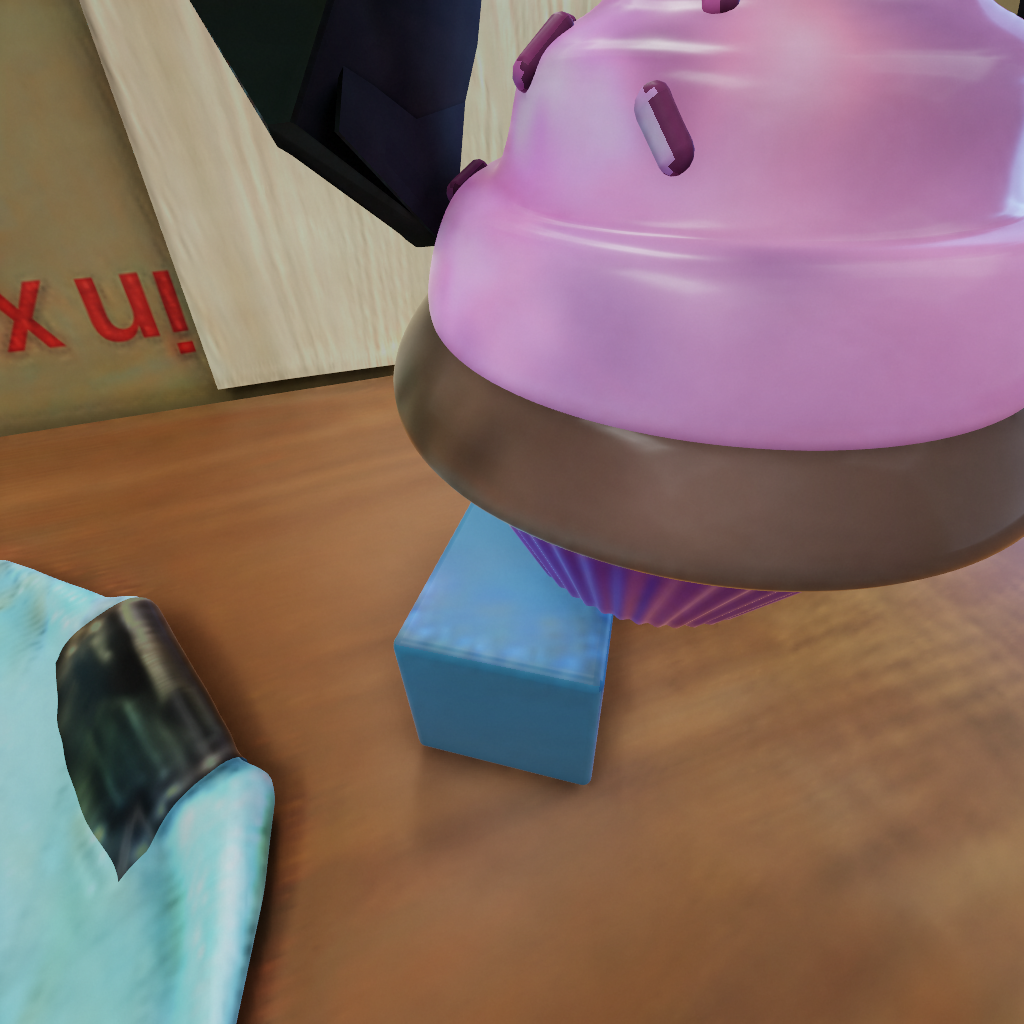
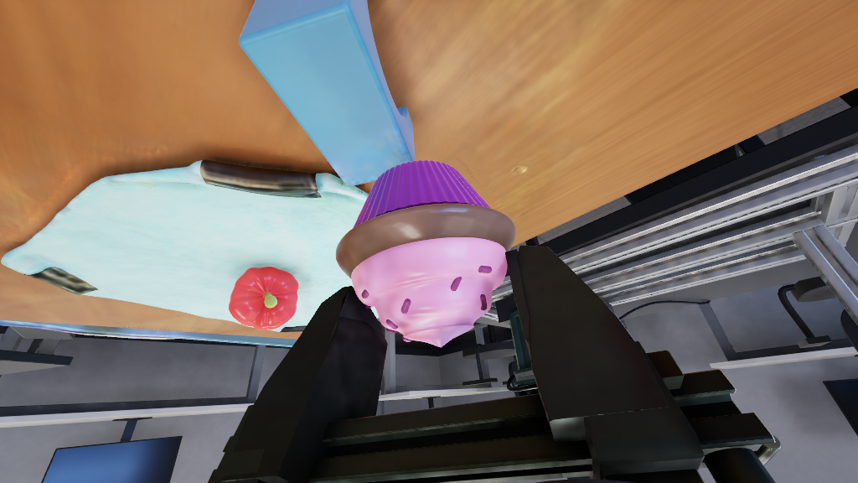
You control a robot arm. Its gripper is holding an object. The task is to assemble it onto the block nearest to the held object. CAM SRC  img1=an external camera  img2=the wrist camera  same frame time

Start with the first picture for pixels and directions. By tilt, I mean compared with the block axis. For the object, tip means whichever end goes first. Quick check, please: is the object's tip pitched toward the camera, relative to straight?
No

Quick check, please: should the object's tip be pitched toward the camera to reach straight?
Yes

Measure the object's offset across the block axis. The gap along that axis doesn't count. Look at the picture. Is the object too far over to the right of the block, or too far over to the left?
right

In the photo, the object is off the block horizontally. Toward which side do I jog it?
The left side

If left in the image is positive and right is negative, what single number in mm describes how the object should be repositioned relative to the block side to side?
+16 mm

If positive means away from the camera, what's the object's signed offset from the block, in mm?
-19 mm

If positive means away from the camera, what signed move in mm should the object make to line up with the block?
+19 mm
